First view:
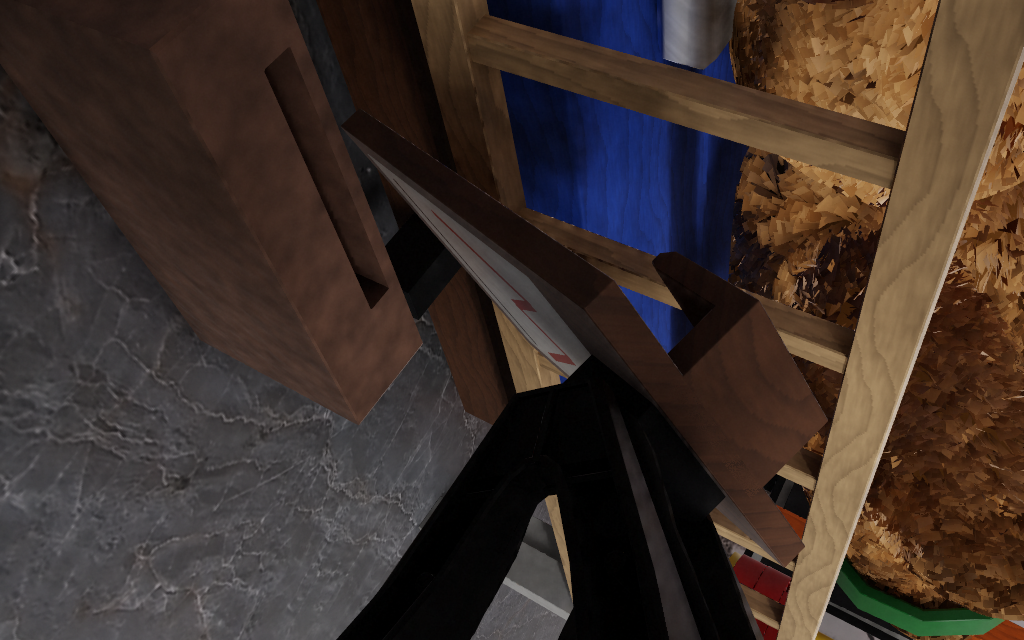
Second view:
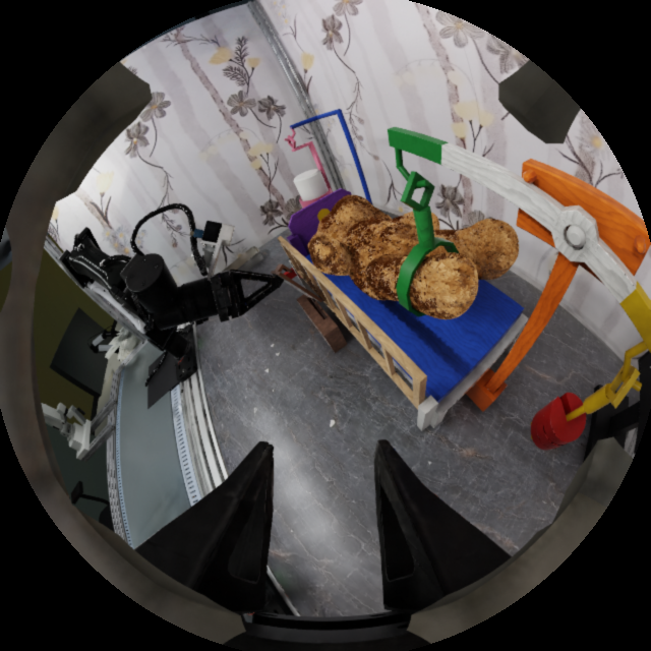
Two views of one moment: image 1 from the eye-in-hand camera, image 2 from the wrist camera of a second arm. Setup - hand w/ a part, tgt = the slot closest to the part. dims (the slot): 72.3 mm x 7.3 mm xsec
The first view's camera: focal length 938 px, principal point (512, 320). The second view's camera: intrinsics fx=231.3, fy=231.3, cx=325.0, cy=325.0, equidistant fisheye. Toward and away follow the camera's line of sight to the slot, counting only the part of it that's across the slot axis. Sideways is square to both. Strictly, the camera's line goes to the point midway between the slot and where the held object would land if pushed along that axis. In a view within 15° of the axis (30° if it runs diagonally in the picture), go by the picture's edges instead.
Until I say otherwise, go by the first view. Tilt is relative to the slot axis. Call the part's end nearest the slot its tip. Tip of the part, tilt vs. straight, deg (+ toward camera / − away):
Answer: -28°
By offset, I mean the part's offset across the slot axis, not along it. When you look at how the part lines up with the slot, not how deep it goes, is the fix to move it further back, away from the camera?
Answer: No
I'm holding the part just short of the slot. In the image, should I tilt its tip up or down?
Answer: Down
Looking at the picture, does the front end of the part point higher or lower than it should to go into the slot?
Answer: higher
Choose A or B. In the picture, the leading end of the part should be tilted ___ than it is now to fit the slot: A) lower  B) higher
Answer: A
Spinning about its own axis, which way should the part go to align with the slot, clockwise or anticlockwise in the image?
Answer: It should go clockwise.
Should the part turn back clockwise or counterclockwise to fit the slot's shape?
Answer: clockwise
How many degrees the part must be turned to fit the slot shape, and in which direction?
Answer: 11° clockwise
